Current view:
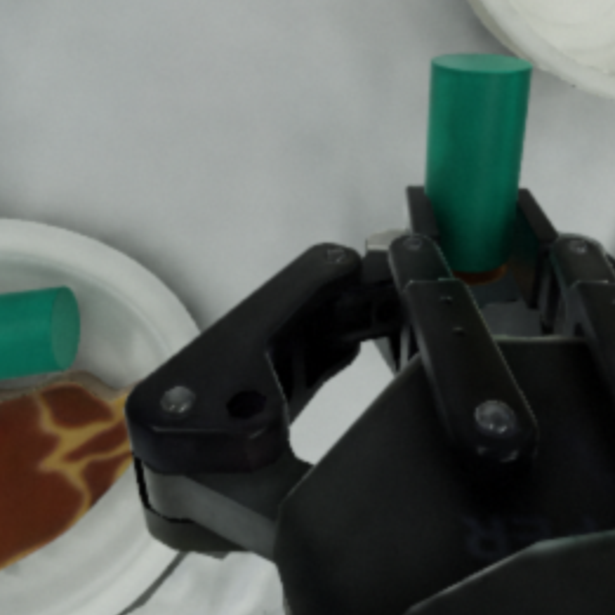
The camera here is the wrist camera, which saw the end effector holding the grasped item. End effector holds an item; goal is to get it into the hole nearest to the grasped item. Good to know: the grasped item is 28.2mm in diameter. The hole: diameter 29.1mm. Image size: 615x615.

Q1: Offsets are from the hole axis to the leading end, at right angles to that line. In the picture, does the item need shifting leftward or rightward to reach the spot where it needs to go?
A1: It needs shifting leftward.
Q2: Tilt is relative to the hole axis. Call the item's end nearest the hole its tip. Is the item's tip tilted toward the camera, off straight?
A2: No.
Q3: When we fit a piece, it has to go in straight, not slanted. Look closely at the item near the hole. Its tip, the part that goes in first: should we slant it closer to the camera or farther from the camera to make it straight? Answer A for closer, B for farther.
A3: A
